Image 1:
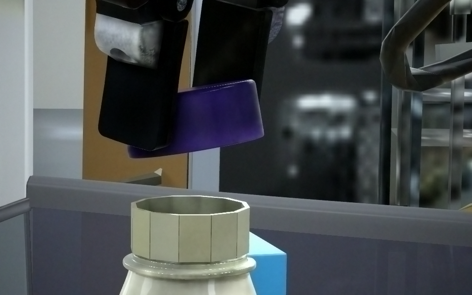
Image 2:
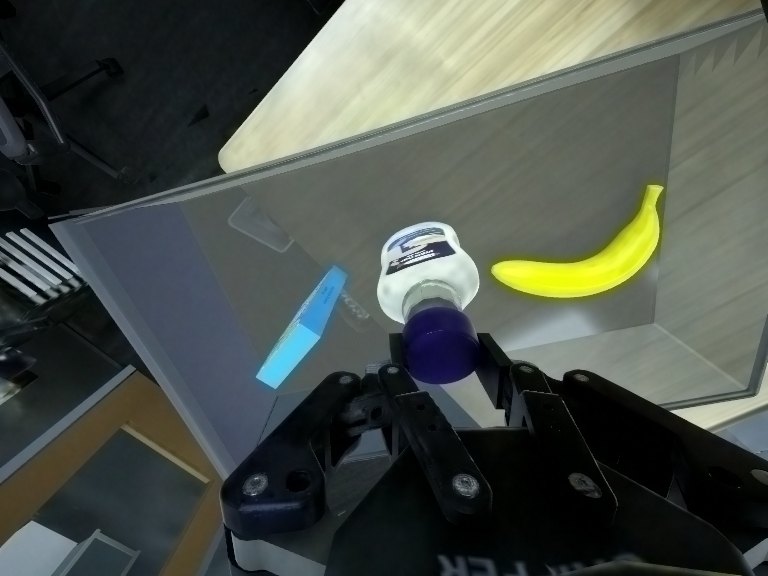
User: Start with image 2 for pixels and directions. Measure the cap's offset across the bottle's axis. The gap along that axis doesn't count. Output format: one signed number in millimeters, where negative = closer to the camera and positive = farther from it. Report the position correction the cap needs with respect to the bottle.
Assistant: 2

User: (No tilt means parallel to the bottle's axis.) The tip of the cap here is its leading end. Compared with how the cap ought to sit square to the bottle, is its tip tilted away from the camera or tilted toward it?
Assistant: Toward it

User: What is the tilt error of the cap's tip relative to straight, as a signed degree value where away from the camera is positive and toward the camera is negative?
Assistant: -11°
